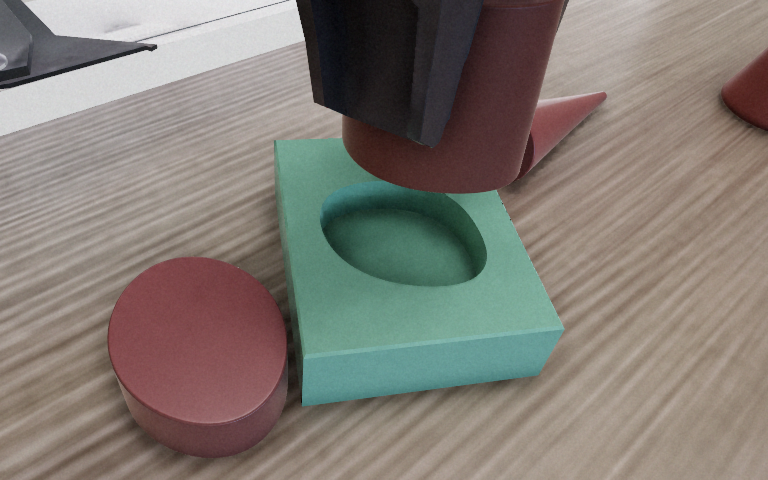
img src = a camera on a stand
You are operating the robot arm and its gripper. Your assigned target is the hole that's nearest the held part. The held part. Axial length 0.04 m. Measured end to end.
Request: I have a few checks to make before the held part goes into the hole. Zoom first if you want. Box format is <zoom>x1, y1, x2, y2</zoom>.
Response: <zoom>260, 70, 550, 360</zoom>
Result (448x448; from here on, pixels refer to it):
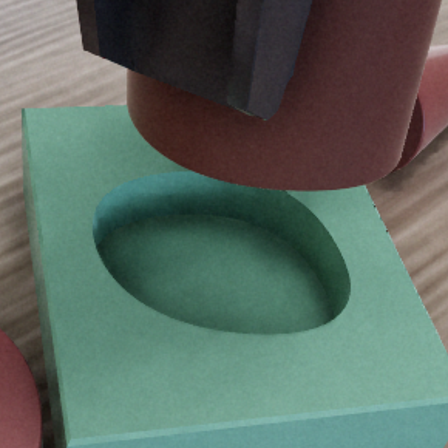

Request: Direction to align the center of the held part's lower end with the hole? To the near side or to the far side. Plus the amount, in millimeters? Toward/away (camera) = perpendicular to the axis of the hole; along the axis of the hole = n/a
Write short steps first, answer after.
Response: Leading end at (259, 122), hole at (219, 247)
Gap along the axis ≈ 20.6 mm
Pushed straight in, it lands at (238, 224)
Its miss has a component of 26.1 px to the far side
Scale that way ≈ 4.34 px/mm
Offset = 26.1 / 4.34 = 6.0 mm
Answer: 6.0 mm to the near side

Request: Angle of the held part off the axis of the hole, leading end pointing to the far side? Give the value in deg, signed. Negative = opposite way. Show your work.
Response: Leading end at (259, 122)
10 mm back along its center line: (267, 63)
If it were straight, that would be at (271, 65)
The difference has a component of 0.7 px to the far side
At about 4.06 px/mm, that's 0.7 / 4.06 = 0.2 mm
Its top leans asin(0.2 / 10) = 1° that way, so its leading end points to the near side
Answer: -1

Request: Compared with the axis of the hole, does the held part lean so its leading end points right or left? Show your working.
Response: Leading end at (259, 122)
10 mm back along its center line: (267, 63)
If it were straight, that would be at (271, 65)
The difference has a component of 4.0 px left
At about 7.26 px/mm, that's 4.0 / 7.26 = 0.6 mm
Its top leans asin(0.6 / 10) = 3° that way, so its leading end points right
Answer: Right

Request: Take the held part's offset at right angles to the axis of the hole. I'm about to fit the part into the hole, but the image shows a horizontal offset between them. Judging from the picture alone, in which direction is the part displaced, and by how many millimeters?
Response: Right, 2.2 mm.

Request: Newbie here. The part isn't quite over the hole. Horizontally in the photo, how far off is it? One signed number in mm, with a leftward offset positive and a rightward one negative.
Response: -2.2 mm

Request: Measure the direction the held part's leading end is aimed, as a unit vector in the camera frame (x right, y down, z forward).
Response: [-0.06, 0.71, 0.70]

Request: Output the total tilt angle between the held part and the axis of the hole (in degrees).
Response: 3
